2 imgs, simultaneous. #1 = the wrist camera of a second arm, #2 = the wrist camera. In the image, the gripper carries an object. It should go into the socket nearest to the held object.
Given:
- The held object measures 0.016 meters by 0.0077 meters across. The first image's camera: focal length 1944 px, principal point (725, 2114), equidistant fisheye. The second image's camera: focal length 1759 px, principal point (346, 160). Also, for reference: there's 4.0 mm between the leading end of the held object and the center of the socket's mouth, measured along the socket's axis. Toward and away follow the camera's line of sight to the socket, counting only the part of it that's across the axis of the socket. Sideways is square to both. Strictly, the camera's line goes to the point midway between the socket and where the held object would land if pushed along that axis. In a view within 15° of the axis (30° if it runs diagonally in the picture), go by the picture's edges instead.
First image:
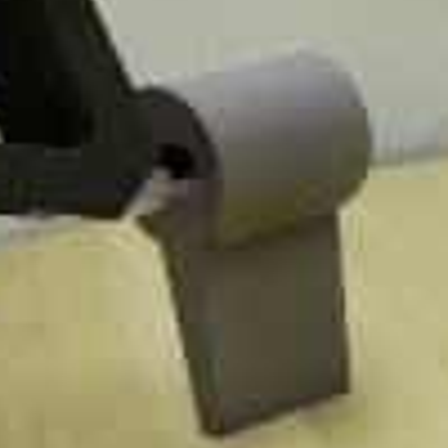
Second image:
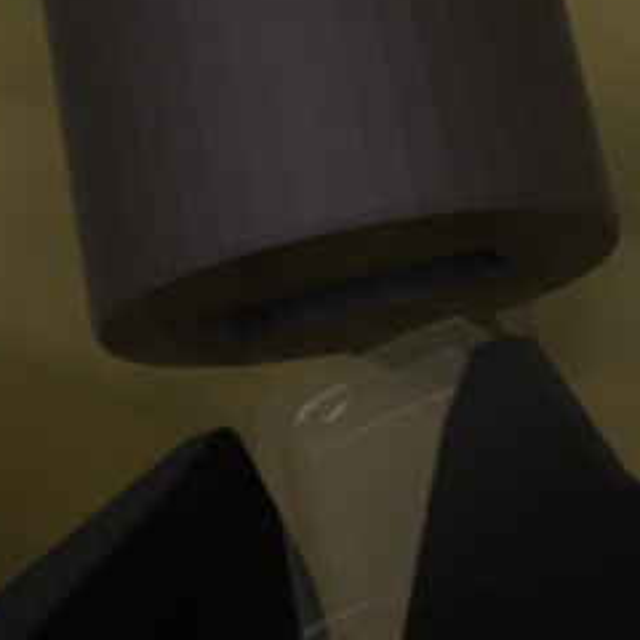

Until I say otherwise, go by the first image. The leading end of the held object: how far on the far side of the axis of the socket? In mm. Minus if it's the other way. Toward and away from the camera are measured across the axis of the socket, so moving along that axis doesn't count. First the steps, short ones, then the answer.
The first image: leading end at (143, 194), socket at (164, 169)
The second image: leading end at (375, 372), socket at (360, 296)
Let g be the gap along the axis, d the offset away from the first image's camera, and s the offset downward in the first image
s ≈ 3.3 mm
In the first image it looks 4.3 mm out along the axis: 0.86 g + 0.51 d = 4.3
In the second image it looks 0.0 mm across the axis (right is positive): -0.9 d + 0.43 s = 0.0
Solving: g = 4.1 mm, d = 1.6 mm
So: 1.6
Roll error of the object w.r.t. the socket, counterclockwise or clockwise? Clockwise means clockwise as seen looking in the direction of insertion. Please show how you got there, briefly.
Across its leading end, its midline runs from (141, 174) to (145, 215)
Matched to the socket, that would run from (145, 173) to (141, 215)
So it's rolled about 15° counterclockwise
So: counterclockwise
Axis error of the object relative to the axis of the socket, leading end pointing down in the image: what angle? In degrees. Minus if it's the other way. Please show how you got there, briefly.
Leading end at (143, 194)
10 mm back along its center line: (91, 197)
If it were straight, that would be at (89, 212)
The difference has a component of 13.0 px up in the image
At about 5.48 px/mm, that's 13.0 / 5.48 = 2.4 mm
Its tail end leans asin(2.4 / 10) = 14° that way, so its leading end points down in the image
So: 14
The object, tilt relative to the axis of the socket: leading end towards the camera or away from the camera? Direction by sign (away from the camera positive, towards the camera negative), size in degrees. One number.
8
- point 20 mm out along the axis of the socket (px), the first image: (55, 204)
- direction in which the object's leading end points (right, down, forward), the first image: [0.61, -0.61, 0.51]
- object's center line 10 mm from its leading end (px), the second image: (410, 523)
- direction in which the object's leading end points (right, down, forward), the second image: [-0.19, -0.81, 0.55]
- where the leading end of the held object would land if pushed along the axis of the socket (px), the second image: (362, 309)
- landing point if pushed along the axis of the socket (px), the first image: (164, 188)
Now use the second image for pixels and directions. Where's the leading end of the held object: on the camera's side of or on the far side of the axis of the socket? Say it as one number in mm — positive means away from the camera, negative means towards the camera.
3.7
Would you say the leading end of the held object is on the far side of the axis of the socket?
yes
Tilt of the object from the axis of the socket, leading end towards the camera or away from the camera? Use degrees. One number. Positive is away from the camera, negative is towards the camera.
16
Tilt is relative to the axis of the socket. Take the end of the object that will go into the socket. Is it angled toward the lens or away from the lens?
Away from the lens
